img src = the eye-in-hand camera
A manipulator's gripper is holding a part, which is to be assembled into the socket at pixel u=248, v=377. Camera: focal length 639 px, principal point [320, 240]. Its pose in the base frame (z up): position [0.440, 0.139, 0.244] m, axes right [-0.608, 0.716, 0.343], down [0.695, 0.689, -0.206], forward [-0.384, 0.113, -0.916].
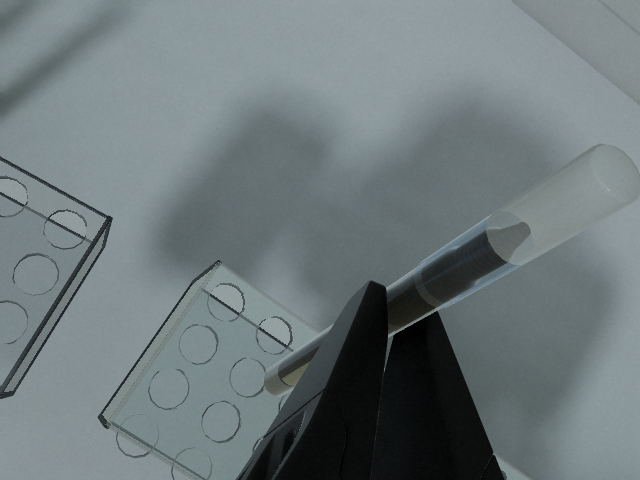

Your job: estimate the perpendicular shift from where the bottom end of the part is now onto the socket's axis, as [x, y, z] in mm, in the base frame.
[3.7, -6.5, 0.0]
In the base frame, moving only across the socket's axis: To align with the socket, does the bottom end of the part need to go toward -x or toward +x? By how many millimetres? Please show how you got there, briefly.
Move to the right ≈ -7.3 mm, along [-0.65, 0.76, 0.00]
Move toward the bottom of the picture ≈ -1.4 mm, along [0.76, 0.65, 0.00]
x: -7.3 × -0.65 + -1.4 × 0.76 = 3.7 mm
Final answer: 3.7 mm +x
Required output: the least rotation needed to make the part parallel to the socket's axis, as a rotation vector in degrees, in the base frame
[-4, 13, 0]
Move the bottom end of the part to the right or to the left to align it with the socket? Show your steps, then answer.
Leading end at [276, 381], socket at [248, 377]
Gap along the axis ≈ 5.4 mm
Pushed straight in, it lands at [271, 381]
Its miss has a component of 22.7 px to the right
Scale that way ≈ 3.1 px/mm
Offset = 22.7 / 3.1 = 7.3 mm
Final answer: left
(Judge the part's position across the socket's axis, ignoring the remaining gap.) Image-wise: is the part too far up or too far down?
Too far down
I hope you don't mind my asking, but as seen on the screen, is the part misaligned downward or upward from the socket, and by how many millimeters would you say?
Downward, 1.4 mm
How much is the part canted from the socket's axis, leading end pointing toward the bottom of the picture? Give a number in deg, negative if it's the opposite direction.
13
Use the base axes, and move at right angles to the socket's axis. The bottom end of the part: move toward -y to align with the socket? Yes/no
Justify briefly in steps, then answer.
Move to the right ≈ -7.3 mm, along [-0.65, 0.76, 0.00]
Move toward the bottom of the picture ≈ -1.4 mm, along [0.76, 0.65, 0.00]
y: -7.3 × 0.76 + -1.4 × 0.65 = -6.5 mm
Final answer: yes
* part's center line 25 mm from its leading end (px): [309, 361]
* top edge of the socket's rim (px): [249, 358]
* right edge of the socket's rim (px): [267, 377]
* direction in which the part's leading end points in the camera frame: [-0.42, 0.41, 0.81]
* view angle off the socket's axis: 14°
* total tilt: 14°
